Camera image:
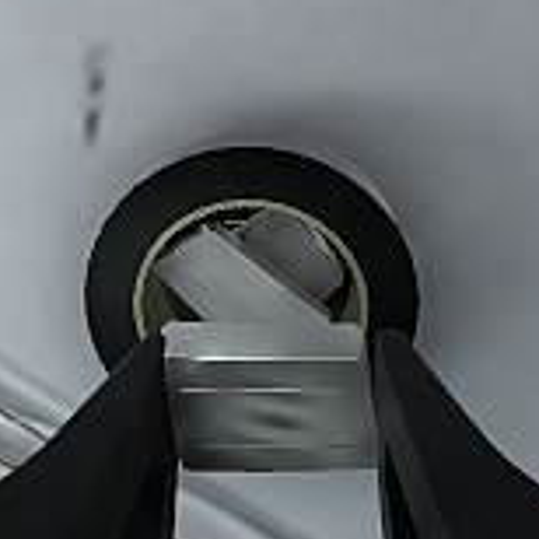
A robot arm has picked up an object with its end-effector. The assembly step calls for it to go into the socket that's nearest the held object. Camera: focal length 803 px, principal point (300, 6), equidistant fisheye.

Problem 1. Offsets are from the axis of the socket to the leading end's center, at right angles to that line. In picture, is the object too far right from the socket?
Yes
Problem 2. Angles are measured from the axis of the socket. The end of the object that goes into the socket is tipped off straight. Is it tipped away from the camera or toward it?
toward
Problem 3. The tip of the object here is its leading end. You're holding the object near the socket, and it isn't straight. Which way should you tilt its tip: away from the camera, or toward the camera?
away
